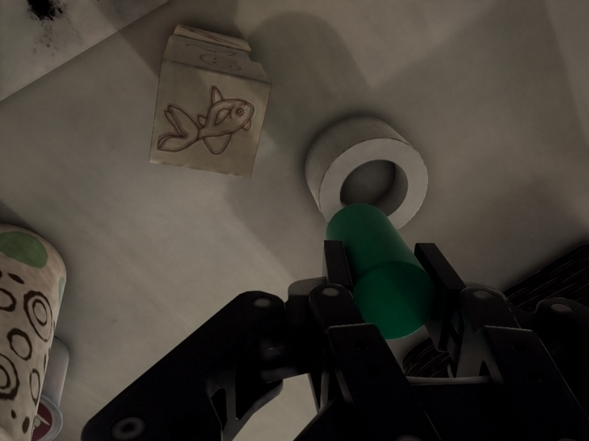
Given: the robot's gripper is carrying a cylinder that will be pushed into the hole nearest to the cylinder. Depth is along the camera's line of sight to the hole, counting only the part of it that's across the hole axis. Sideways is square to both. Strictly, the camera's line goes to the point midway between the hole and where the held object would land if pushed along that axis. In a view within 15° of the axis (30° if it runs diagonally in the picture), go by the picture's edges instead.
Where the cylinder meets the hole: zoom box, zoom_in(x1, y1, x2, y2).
zoom_in(180, 90, 490, 400)
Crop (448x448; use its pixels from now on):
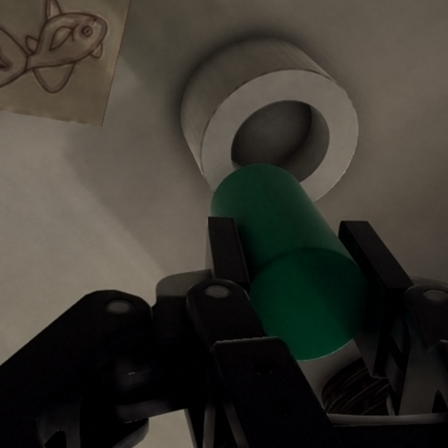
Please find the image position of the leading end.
(257, 207)
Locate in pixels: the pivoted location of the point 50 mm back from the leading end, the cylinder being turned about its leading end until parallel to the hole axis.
(318, 314)
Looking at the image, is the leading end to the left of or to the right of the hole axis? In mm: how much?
Left, 16.2 mm
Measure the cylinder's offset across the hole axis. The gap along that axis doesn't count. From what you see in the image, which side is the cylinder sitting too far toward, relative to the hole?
The left
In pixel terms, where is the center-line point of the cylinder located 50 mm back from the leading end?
(291, 287)
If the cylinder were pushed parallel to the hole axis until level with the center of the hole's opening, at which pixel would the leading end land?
(238, 174)
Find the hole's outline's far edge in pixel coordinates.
(302, 182)
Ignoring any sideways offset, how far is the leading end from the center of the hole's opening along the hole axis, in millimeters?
21.3 mm
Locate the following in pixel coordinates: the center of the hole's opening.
(280, 147)
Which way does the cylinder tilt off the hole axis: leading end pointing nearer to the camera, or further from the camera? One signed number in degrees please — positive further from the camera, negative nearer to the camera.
13
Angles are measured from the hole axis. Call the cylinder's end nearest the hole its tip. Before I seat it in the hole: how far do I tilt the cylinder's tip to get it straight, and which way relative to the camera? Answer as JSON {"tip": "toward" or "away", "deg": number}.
{"tip": "toward", "deg": 13}
